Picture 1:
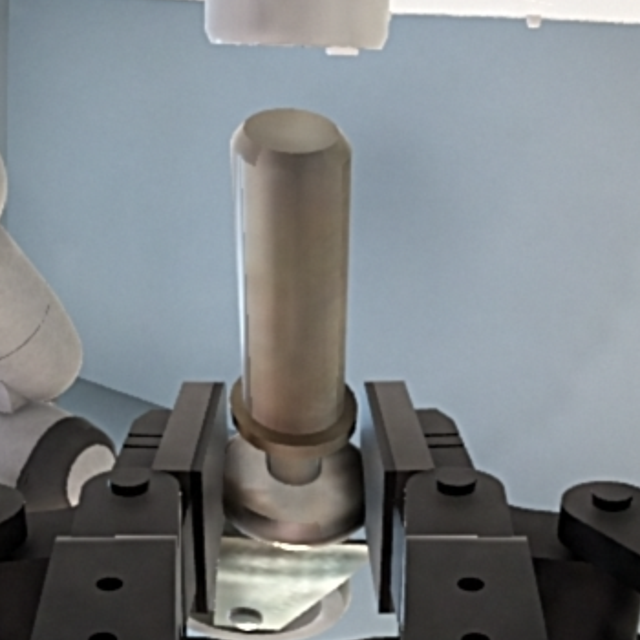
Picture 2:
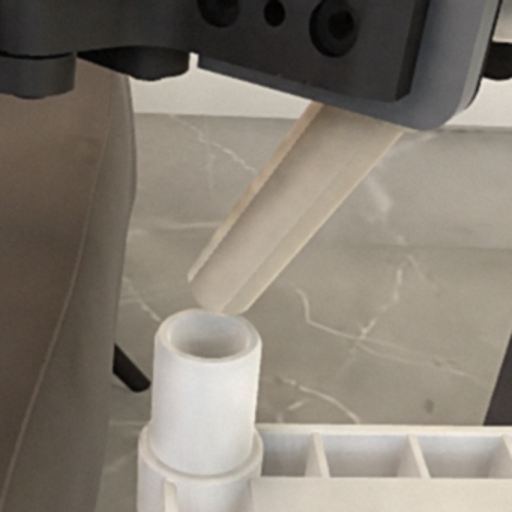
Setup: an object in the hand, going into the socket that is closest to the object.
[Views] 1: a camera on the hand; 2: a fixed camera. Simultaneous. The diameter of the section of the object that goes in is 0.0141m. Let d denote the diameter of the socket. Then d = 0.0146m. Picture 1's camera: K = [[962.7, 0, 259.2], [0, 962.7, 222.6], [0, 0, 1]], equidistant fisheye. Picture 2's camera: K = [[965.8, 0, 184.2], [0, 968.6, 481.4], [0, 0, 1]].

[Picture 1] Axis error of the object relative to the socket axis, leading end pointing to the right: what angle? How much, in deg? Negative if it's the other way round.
0
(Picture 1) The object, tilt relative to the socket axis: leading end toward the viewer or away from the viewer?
toward
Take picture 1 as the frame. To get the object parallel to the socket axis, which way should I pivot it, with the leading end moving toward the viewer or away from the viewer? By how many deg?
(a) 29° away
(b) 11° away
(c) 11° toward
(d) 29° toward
a
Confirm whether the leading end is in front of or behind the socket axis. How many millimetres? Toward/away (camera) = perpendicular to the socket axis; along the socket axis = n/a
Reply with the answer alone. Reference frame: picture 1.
0 mm
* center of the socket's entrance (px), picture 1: (295,45)
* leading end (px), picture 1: (291,128)
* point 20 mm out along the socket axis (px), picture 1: (289,223)
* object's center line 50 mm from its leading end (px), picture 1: (282,415)
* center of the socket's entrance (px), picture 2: (208,334)
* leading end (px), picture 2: (213,292)
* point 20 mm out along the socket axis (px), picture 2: (215,236)
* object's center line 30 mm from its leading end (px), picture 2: (302,174)
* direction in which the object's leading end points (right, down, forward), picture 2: [-0.45, 0.46, 0.76]
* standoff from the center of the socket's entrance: 9 mm
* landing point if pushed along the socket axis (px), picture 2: (210,335)
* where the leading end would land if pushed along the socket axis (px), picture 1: (294,45)
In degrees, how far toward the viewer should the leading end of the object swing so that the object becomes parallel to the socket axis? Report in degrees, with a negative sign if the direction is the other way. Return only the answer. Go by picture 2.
16
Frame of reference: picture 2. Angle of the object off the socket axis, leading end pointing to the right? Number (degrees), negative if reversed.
-25
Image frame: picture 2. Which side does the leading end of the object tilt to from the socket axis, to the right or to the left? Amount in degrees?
left, 25°
